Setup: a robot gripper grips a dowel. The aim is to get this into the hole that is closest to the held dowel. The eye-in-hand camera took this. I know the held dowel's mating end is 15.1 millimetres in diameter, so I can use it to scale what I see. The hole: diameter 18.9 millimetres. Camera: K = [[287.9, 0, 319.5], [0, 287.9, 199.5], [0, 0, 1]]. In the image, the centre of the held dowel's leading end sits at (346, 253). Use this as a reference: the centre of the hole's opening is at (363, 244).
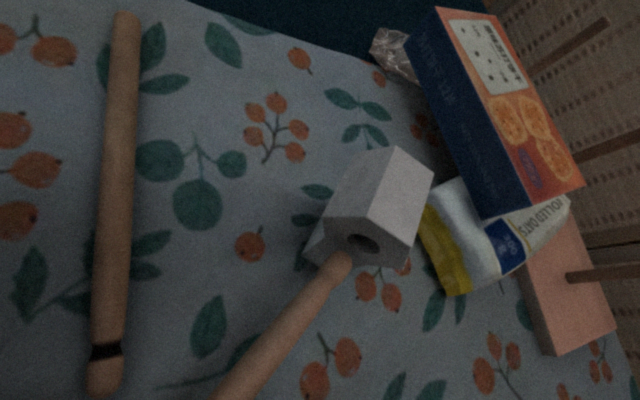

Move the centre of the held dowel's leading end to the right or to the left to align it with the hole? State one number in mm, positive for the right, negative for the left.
+6.3
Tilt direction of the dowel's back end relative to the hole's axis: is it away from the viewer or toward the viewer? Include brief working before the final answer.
If it were straight, the dowel would be seen about 67° from end-on
It's seen about 70° from end-on
Its back end leans 70 - 67 = 3° away from the viewer, so its leading end points toward the viewer
=> Away
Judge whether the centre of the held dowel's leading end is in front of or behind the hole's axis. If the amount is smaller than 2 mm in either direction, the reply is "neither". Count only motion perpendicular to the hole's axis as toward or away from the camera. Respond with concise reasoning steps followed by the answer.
Leading end at (346, 253), hole at (363, 244)
Gap along the axis ≈ 3.9 mm
Pushed straight in, it lands at (349, 248)
Its miss has a component of 9.5 px away from the viewer
Scale that way ≈ 0.76 px/mm
Offset = 9.5 / 0.76 = 12.5 mm
=> Behind
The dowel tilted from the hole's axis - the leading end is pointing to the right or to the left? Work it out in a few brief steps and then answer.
Leading end at (346, 253)
50 mm back along its center line: (289, 325)
If it were straight, that would be at (309, 340)
The difference has a component of 25.0 px to the left
At about 2.01 px/mm, that's 25.0 / 2.01 = 12.4 mm
Its back end leans asin(12.4 / 50) = 14° that way, so its leading end points to the right
=> Right
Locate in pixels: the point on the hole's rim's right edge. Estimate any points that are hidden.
(379, 251)
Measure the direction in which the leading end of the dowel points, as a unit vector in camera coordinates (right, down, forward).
[0.63, -0.65, 0.42]
